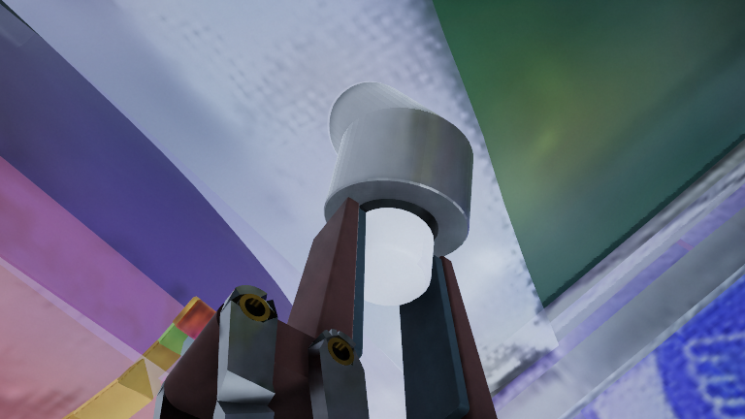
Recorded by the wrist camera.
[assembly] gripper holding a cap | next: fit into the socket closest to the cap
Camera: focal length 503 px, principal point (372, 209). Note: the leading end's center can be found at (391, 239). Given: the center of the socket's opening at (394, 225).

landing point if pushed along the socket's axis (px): (394, 220)
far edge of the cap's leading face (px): (386, 268)
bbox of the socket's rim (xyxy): [352, 198, 438, 249]
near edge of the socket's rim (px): (399, 199)

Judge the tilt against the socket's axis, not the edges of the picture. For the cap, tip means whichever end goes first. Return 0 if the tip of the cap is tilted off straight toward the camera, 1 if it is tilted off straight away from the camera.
1

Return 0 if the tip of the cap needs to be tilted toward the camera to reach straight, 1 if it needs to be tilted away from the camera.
0
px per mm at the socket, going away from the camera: 1.6
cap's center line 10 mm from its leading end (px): (388, 261)
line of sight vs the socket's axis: 57 deg

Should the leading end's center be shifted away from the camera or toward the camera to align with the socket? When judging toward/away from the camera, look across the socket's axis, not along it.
away

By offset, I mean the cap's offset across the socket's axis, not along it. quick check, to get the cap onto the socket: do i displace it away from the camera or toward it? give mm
away from the camera, 3.0 mm
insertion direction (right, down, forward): [0.16, -0.81, 0.56]

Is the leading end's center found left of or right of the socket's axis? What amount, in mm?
0.4 mm left

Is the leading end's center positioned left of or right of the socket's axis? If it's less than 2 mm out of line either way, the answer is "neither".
neither
